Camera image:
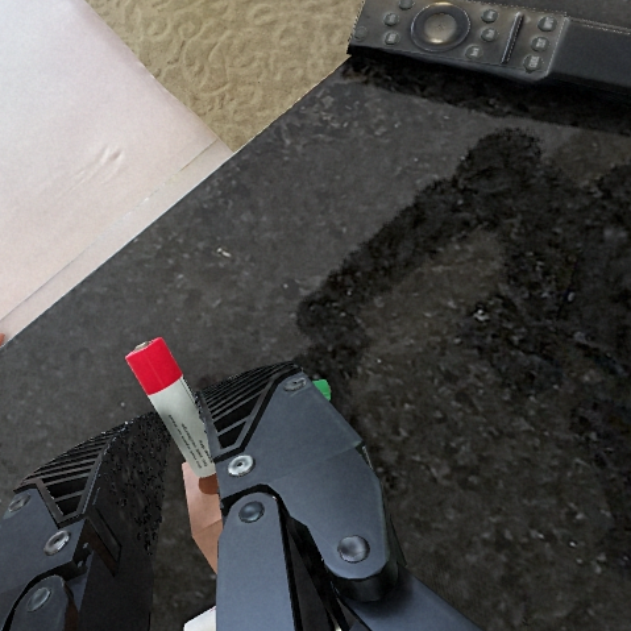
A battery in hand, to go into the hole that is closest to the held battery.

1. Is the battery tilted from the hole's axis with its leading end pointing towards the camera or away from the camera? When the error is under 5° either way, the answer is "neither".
Towards
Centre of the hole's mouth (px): (222, 474)
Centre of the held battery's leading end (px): (212, 464)
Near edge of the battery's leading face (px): (216, 472)
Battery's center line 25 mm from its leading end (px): (178, 406)
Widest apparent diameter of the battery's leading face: 39 px
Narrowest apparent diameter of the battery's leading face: 17 px
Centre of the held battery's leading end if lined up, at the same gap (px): (217, 464)
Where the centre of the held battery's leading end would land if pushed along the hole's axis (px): (217, 474)
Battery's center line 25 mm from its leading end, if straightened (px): (179, 408)
